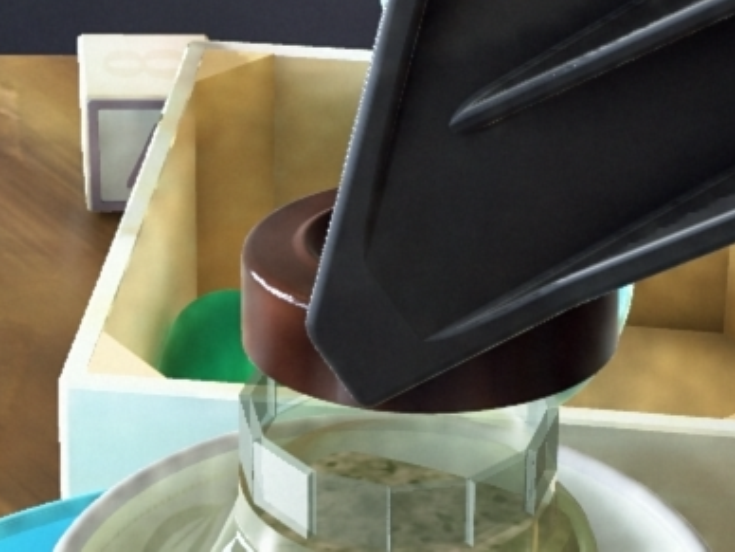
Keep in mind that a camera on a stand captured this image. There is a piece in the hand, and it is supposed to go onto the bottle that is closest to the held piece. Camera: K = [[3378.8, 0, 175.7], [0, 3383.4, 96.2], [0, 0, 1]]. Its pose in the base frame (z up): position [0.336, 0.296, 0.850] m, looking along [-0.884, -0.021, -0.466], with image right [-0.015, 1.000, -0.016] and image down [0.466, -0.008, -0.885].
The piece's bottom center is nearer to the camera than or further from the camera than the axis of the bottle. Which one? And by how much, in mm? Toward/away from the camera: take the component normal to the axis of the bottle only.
nearer, 3.7 mm

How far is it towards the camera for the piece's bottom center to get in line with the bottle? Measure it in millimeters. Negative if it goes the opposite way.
-3.7

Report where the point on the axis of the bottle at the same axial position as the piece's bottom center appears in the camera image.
[399, 318]

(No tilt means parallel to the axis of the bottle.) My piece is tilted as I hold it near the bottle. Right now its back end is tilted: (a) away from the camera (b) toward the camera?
a

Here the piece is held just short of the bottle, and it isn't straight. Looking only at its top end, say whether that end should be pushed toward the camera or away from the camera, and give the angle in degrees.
Toward the camera, 8.1°

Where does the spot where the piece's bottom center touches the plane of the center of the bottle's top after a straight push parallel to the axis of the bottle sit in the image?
[427, 418]

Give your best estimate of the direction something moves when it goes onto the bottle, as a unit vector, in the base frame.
[0.00, 0.00, -1.00]

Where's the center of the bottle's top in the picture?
[398, 400]

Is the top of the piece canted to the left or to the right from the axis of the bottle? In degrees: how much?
left, 1.3°

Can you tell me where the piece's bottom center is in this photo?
[429, 335]

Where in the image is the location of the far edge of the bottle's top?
[400, 317]

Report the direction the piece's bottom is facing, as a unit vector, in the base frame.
[0.14, 0.01, -0.99]

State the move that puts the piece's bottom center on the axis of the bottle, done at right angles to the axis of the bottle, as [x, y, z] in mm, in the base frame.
[-3.9, -3.4, 0.0]

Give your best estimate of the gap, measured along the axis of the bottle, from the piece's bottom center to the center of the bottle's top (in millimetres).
11.7 mm

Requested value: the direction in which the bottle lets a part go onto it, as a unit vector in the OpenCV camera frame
[0.02, 0.88, 0.47]

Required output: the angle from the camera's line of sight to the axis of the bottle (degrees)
57.1°

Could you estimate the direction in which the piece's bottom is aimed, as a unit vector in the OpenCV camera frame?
[0.03, 0.94, 0.34]

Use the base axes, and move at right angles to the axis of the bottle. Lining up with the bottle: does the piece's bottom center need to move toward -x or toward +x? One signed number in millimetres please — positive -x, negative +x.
+3.9
